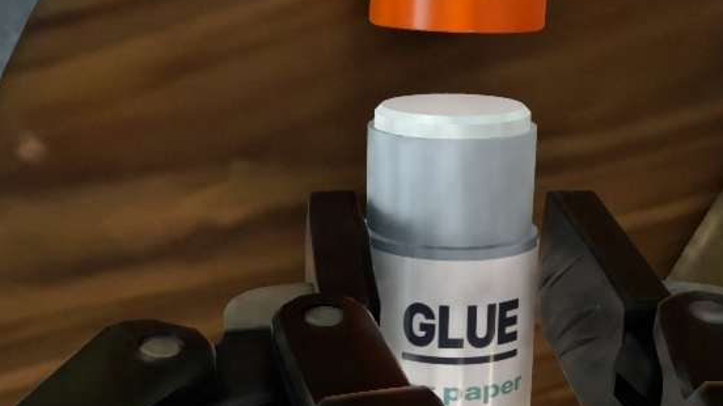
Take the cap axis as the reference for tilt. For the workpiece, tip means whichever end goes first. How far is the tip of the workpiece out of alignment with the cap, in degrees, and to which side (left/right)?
2 degrees, left

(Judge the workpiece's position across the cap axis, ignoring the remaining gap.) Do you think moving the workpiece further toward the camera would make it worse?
Yes

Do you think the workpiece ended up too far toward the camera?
Yes

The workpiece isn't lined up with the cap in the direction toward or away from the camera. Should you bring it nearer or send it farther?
Farther
